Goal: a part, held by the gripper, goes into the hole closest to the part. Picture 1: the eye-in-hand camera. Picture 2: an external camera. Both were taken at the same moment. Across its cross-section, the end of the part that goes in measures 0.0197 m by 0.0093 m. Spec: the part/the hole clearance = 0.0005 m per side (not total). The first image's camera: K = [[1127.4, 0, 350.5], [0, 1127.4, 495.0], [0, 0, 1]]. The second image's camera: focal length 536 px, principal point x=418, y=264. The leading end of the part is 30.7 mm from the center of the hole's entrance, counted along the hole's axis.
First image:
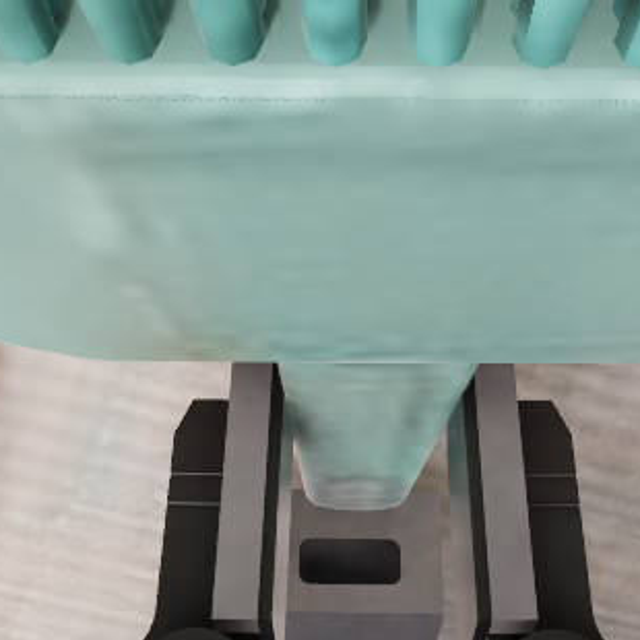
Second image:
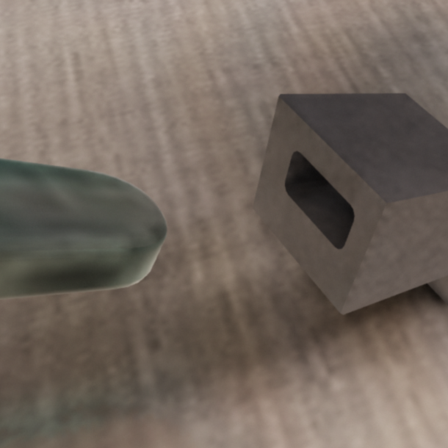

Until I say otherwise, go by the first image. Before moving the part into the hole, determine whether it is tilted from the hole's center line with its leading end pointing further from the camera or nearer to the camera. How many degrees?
16° further
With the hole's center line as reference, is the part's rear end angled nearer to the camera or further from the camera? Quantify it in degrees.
16° nearer
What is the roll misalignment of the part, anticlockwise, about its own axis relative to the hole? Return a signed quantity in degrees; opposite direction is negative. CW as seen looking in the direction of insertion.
0
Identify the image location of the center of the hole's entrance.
x=349, y=561
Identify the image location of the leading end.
x=356, y=487
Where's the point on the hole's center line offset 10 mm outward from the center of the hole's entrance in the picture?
x=351, y=539
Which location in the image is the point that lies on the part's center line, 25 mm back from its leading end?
x=361, y=450
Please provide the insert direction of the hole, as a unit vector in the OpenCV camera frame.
[-0.04, 0.48, 0.88]
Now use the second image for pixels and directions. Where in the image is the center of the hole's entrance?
x=317, y=199
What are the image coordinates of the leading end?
x=153, y=228
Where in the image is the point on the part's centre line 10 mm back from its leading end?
x=82, y=226
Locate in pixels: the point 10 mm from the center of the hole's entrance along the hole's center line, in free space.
x=272, y=207
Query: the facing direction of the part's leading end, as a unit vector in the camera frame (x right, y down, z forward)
[0.55, -0.03, 0.83]
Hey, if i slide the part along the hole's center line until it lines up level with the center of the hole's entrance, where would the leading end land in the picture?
x=317, y=200
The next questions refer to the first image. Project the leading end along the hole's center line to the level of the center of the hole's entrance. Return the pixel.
x=350, y=560
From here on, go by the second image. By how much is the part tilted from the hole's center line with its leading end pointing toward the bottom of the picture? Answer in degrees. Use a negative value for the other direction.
+11
